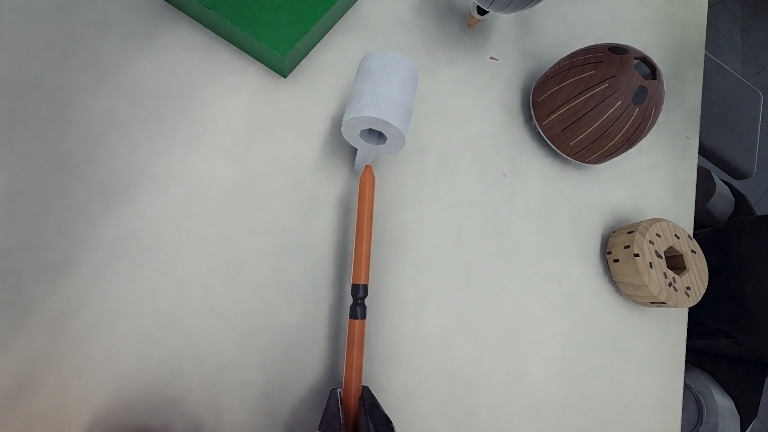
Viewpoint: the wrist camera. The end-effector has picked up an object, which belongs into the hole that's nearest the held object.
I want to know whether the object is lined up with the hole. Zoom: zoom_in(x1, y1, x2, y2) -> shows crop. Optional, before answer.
zoom_in(320, 110, 450, 240)
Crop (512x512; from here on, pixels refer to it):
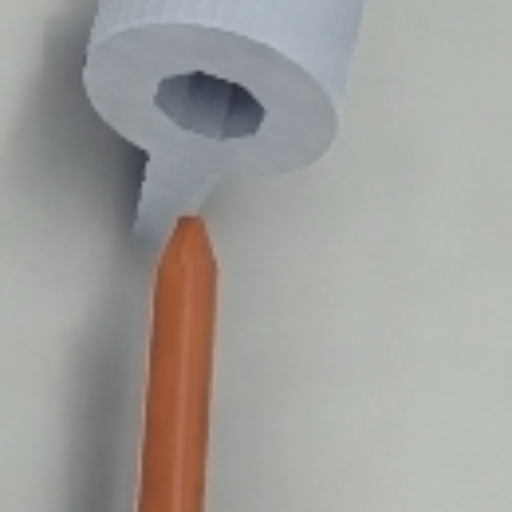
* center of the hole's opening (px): [209, 107]
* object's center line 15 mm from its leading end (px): [180, 355]
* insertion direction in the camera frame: [0.20, -0.93, 0.32]
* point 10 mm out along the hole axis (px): [189, 190]
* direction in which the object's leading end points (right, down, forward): [0.06, -0.98, 0.20]
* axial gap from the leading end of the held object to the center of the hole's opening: 9.9 mm
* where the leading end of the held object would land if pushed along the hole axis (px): [209, 140]
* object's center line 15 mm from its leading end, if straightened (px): [159, 346]
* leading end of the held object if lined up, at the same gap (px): [189, 189]

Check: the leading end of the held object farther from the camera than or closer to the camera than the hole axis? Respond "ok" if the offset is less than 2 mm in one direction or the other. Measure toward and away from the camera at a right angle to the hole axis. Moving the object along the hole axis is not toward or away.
farther

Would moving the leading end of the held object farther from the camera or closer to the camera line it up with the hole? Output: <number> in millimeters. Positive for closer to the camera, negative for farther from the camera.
6.3

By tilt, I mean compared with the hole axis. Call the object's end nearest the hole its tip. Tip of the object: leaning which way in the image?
Left

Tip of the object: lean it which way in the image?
Right

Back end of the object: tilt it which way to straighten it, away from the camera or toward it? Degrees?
Toward the camera, 6°

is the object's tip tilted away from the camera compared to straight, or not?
no
